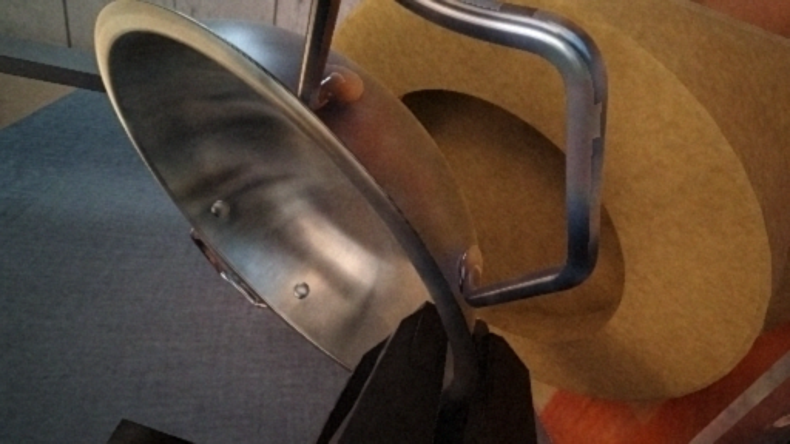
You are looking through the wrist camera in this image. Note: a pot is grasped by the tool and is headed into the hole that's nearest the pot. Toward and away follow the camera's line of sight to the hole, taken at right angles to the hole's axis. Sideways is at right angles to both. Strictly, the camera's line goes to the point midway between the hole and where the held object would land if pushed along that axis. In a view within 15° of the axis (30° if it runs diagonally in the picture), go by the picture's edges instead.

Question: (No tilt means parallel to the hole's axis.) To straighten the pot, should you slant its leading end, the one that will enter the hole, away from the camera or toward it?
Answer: toward

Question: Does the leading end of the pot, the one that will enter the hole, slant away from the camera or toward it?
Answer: away

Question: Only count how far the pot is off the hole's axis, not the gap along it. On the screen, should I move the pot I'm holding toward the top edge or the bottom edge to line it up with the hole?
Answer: bottom

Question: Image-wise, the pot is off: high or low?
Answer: High

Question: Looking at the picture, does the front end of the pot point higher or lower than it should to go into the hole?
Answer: higher

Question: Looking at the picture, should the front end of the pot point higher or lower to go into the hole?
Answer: lower

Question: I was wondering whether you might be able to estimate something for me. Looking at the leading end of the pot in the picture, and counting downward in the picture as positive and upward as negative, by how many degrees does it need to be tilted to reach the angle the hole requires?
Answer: +5°
